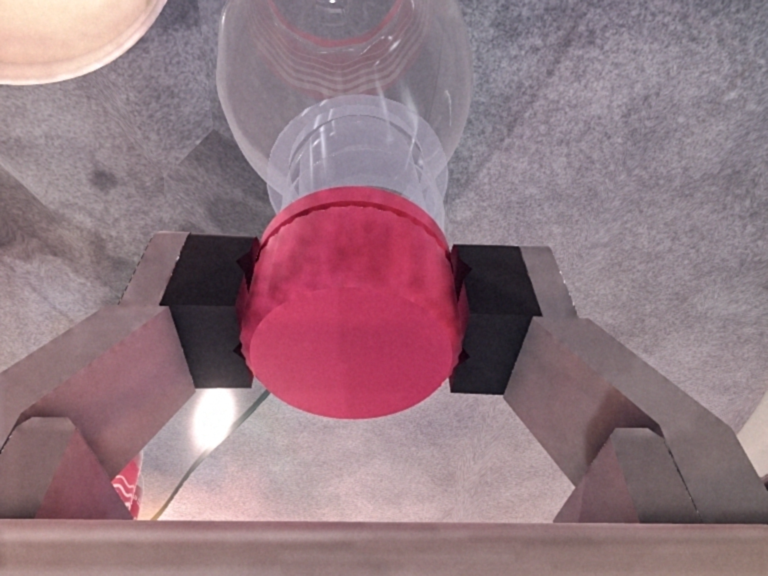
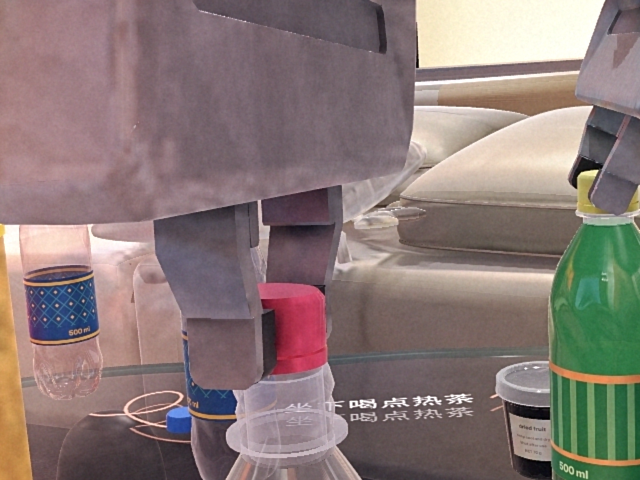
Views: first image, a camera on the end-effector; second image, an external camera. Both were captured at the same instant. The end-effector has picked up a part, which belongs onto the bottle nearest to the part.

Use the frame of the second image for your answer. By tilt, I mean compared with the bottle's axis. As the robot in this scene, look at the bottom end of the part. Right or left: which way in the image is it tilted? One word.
left
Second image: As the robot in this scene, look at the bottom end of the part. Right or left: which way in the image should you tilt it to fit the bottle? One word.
right
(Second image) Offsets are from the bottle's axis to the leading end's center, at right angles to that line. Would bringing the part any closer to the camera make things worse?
No
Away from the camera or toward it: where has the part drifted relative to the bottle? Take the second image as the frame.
Away from it
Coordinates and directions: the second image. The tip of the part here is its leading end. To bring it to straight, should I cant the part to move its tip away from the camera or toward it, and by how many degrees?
Tip away from the camera, 4°
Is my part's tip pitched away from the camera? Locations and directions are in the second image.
No.
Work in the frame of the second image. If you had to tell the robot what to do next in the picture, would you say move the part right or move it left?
I'd say move it right.
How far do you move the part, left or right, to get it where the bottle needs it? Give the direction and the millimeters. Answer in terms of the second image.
3.2 mm right
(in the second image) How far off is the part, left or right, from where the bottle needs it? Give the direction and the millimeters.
3.2 mm left
